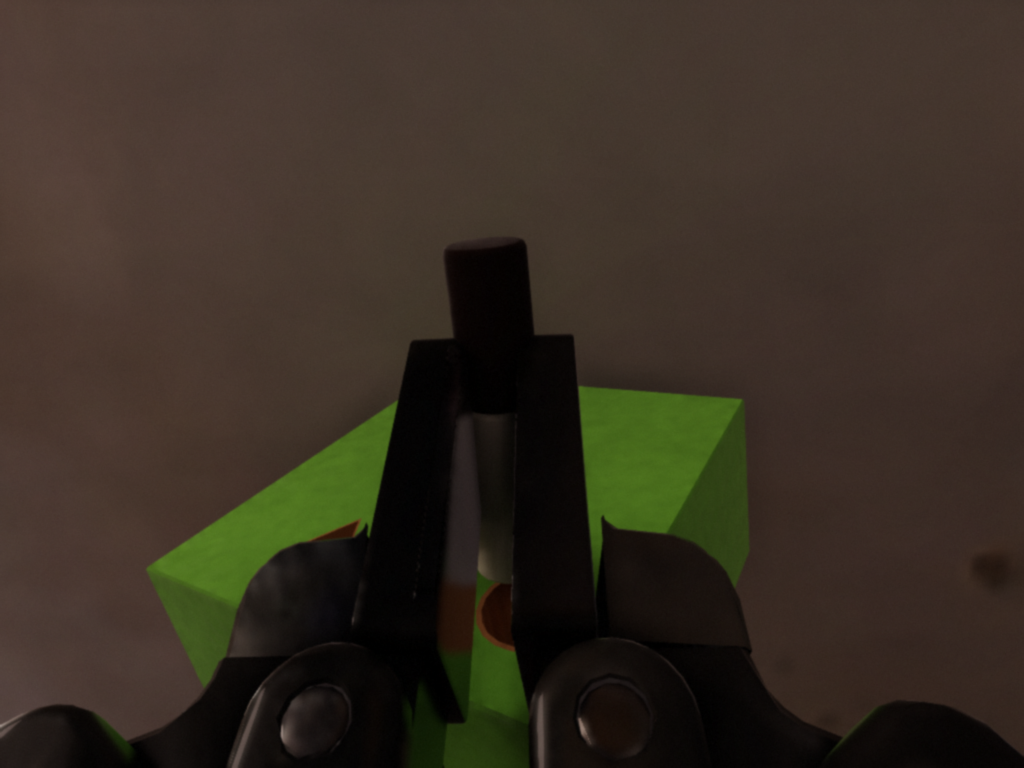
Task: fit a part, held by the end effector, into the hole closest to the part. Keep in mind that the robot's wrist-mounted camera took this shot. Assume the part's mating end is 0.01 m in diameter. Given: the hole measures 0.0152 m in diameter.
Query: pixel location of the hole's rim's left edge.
[481, 617]
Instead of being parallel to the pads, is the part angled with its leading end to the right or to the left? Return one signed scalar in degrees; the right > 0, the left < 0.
-0.8
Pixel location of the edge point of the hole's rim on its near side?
[543, 646]
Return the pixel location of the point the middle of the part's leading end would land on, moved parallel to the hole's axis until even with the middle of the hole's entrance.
[518, 600]
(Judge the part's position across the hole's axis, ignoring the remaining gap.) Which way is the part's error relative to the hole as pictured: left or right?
Left
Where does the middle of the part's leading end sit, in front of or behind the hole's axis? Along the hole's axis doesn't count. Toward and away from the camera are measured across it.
behind
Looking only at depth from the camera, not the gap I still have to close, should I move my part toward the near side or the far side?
Toward the near side.
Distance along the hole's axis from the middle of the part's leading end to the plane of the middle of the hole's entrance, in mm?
6.8 mm
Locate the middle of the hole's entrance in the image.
[534, 606]
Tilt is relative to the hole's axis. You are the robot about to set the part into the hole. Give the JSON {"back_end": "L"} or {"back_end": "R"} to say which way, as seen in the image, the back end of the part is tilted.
{"back_end": "R"}
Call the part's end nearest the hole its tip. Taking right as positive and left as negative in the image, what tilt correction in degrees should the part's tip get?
7.2°
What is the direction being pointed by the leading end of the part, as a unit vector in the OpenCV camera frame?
[0.05, 0.93, 0.36]
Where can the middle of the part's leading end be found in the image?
[510, 563]
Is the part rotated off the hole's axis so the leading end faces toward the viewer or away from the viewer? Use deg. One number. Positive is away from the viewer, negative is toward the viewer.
-1.1
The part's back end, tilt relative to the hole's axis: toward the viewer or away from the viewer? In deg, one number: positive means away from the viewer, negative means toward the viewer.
1.1
